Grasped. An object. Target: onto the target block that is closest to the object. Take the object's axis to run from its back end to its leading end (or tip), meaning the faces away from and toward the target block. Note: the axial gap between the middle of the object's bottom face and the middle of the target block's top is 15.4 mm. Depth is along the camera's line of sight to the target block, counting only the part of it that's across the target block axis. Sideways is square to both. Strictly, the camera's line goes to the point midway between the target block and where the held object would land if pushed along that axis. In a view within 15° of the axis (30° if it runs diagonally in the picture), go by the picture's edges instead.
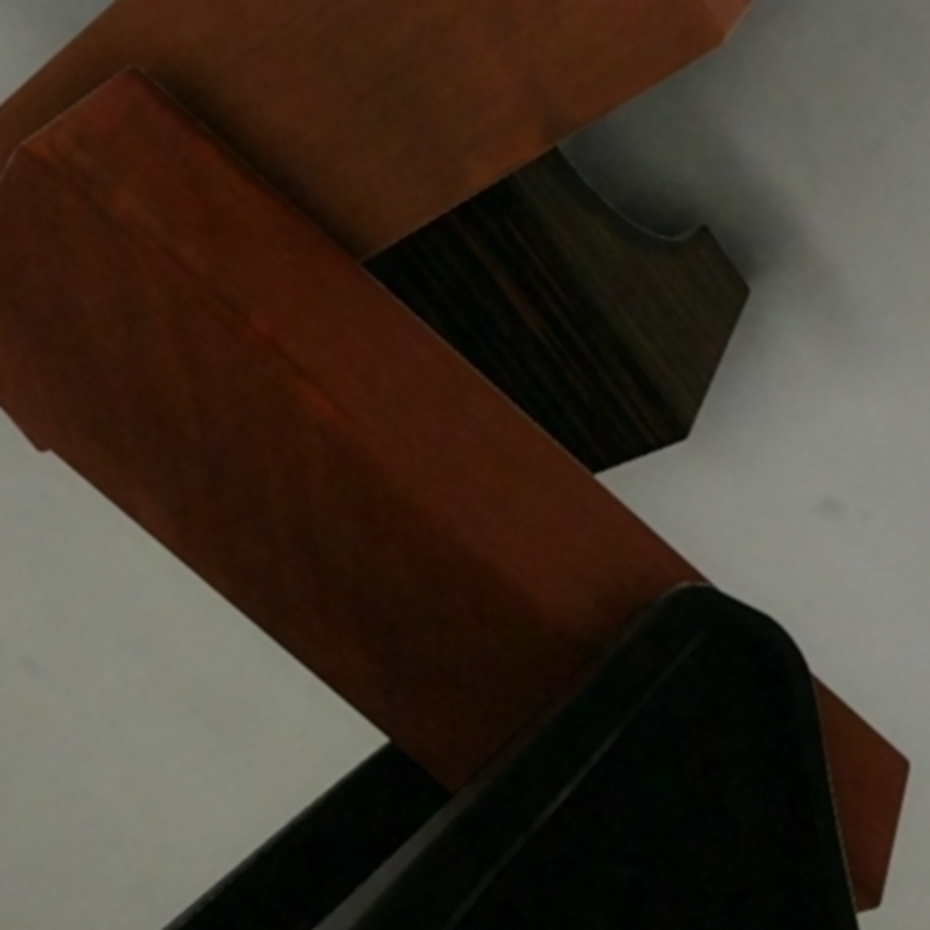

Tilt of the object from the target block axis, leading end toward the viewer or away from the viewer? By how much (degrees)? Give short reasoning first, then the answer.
If it were straight, the object would be seen about 46° from end-on
It's seen about 51° from end-on
Its back end leans 51 - 46 = 5° away from the viewer, so its leading end points toward the viewer
=> toward, 5 degrees

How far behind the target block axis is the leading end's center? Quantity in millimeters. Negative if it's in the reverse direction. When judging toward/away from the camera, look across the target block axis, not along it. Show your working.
Leading end at (450, 492), target block at (476, 359)
Gap along the axis ≈ 15.4 mm
Pushed straight on, it lands at (510, 397)
Its miss has a component of 12.2 px away from the viewer
Scale that way ≈ 7.68 px/mm
Offset = 12.2 / 7.68 = 1.6 mm
=> 1.6

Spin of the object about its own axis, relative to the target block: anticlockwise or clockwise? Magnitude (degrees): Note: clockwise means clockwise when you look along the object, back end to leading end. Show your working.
Across its leading end, its midline runs from (74, 159) to (799, 800)
Matched to the target block, that would run from (126, 100) to (720, 817)
So it's rolled about 13° anticlockwise
=> anticlockwise, 13 degrees

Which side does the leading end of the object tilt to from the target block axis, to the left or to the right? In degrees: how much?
0 degrees

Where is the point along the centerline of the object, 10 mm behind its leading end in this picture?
(400, 571)

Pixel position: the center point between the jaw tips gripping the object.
(502, 654)

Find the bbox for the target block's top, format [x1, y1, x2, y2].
[273, 155, 693, 530]

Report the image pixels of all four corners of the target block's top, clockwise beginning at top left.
(273, 281), (487, 155), (693, 444), (467, 530)

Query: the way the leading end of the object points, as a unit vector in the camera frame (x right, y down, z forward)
[0.40, -0.55, 0.73]

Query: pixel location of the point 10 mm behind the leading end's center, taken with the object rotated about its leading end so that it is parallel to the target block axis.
(404, 565)

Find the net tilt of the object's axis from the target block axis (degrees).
6 degrees
